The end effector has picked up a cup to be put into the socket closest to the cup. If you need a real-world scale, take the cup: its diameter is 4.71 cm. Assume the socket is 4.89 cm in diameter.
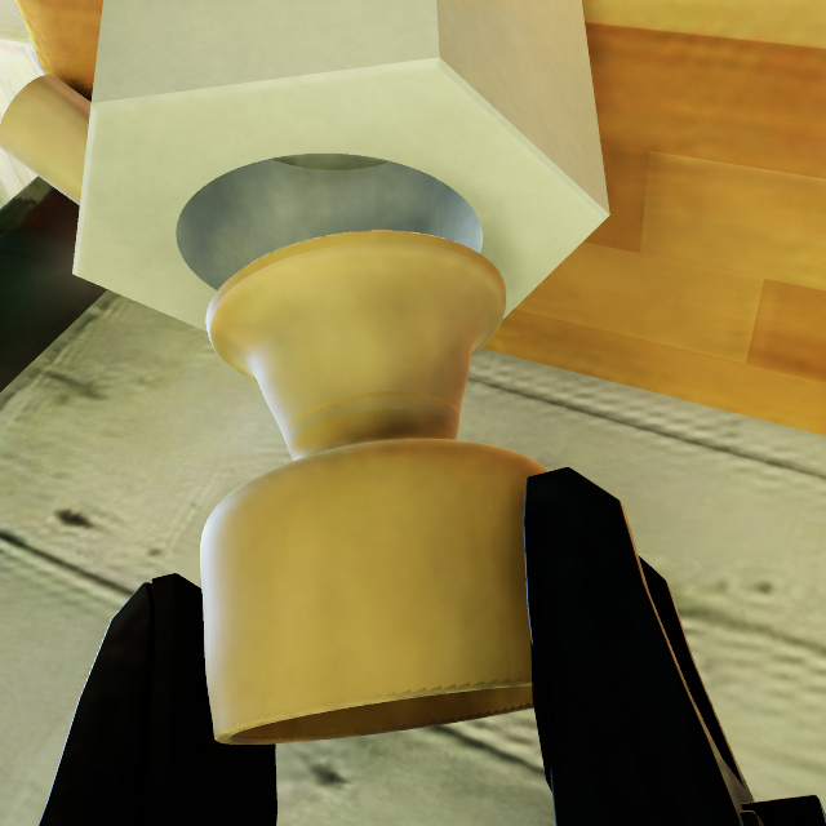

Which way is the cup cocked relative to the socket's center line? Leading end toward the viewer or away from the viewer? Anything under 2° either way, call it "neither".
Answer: neither

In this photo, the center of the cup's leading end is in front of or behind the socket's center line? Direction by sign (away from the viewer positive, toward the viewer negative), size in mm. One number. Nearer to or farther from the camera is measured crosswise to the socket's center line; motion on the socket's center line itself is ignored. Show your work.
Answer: Leading end at (358, 314), socket at (331, 248)
Gap along the axis ≈ 18.0 mm
Pushed straight in, it lands at (356, 207)
Its miss has a component of 41.0 px toward the viewer
Scale that way ≈ 3.55 px/mm
Offset = 41.0 / 3.55 = 11.5 mm
Final answer: -11.5
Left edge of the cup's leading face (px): (207, 326)
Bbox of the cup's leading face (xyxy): [205, 227, 505, 378]
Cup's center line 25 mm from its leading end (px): (378, 478)
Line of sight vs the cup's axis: 61°
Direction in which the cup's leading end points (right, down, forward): [-0.13, -0.91, 0.38]
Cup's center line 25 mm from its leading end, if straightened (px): (360, 480)
